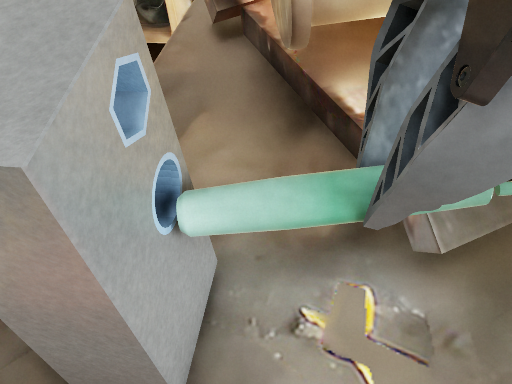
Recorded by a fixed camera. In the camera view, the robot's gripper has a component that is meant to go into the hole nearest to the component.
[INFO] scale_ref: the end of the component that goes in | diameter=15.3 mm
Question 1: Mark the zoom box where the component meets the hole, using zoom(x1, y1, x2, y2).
zoom(120, 80, 360, 320)
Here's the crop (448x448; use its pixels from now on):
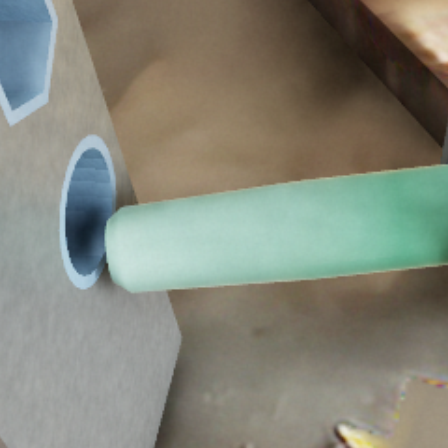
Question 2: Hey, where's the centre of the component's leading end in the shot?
(106, 251)
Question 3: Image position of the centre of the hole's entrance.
(89, 212)
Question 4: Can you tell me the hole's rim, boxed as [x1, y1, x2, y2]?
[64, 147, 112, 276]
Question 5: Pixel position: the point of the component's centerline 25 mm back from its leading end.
(259, 236)
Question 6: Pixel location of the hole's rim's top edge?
(94, 147)
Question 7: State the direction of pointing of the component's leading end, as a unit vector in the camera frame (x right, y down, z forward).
[-0.99, 0.10, 0.05]
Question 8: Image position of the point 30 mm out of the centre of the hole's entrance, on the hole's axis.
(278, 224)
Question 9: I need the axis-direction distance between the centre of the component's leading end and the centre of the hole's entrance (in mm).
1
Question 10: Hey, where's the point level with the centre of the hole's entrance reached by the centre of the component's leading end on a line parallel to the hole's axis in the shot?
(101, 251)
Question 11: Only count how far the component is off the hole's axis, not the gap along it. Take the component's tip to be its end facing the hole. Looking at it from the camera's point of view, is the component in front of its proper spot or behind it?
behind
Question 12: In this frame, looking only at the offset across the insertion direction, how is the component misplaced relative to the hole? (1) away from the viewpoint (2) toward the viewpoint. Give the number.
1
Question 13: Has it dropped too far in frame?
Yes
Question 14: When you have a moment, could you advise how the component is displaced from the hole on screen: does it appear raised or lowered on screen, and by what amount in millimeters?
Lowered, 6 mm
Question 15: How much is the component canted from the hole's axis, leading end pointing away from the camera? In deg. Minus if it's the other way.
-8
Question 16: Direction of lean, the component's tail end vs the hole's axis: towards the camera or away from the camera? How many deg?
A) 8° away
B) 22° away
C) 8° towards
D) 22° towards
A
